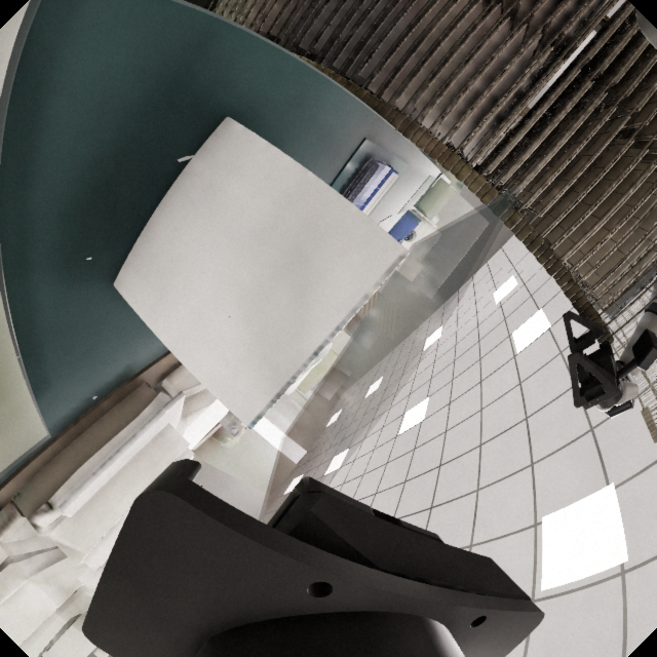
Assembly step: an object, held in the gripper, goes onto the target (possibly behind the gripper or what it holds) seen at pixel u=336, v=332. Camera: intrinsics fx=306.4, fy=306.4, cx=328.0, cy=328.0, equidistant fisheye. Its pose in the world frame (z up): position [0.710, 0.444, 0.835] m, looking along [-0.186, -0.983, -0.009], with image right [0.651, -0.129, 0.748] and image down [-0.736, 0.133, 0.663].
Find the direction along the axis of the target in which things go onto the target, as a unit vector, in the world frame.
[0.00, 0.00, -1.00]
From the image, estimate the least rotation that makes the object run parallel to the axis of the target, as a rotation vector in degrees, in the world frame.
[-6, -7, 0]
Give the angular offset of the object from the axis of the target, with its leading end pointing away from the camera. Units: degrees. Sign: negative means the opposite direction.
-5
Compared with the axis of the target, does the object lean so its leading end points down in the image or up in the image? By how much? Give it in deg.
down, 8°
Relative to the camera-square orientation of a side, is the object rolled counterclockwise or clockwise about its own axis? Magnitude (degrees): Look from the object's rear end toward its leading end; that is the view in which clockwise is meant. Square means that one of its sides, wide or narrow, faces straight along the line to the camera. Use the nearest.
counterclockwise, 7°
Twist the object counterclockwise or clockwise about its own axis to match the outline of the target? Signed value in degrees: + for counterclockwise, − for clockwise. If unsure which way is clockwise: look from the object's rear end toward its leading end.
7
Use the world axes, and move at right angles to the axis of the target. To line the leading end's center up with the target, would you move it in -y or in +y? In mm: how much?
Hard to tell from this view: somewhere between 14 mm -y and 3 mm +y. I'd look again from closer, or from another side.
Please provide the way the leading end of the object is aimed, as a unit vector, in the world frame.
[-0.12, 0.10, -0.99]
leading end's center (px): [355, 364]
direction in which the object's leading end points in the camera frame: [-0.83, -0.55, -0.07]
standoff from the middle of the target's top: 24 mm
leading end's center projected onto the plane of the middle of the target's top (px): [329, 340]
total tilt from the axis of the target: 9°
